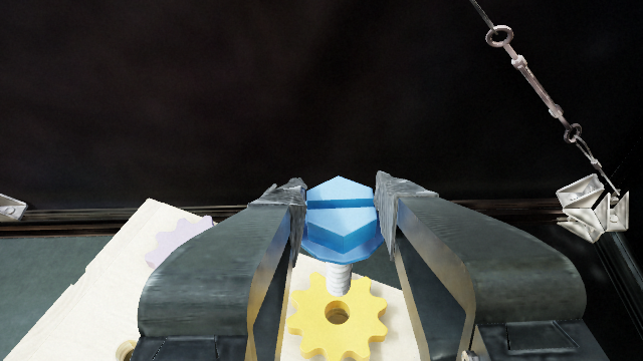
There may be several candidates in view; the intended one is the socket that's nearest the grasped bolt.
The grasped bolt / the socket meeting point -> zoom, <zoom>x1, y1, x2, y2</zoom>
<zoom>230, 211, 380, 361</zoom>
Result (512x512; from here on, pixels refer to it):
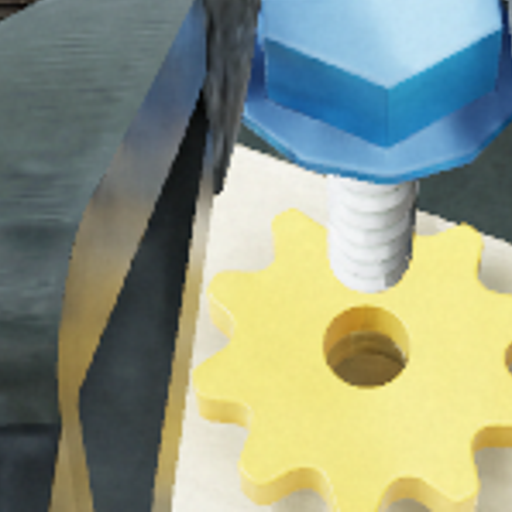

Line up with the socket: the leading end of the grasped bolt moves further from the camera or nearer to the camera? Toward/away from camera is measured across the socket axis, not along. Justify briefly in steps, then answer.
Bottom at (371, 255), socket at (366, 345)
Gap along the axis ≈ 37.4 mm
Pushed straight in, it lands at (365, 371)
Its miss has a component of 26.2 px nearer to the camera
Scale that way ≈ 6.23 px/mm
Offset = 26.2 / 6.23 = 4.2 mm
Final answer: further

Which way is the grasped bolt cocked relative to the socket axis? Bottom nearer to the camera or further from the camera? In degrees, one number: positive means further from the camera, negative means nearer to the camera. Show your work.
If it were straight, the grasped bolt would be seen about 28° from end-on
It's seen about 28° from end-on
Its rear end leans 28 - 28 = 0°
Final answer: 0
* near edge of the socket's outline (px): (364, 388)
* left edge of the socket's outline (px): (322, 342)
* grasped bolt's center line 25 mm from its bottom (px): (374, 153)
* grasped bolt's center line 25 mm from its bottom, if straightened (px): (375, 156)
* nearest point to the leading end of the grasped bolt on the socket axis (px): (372, 227)
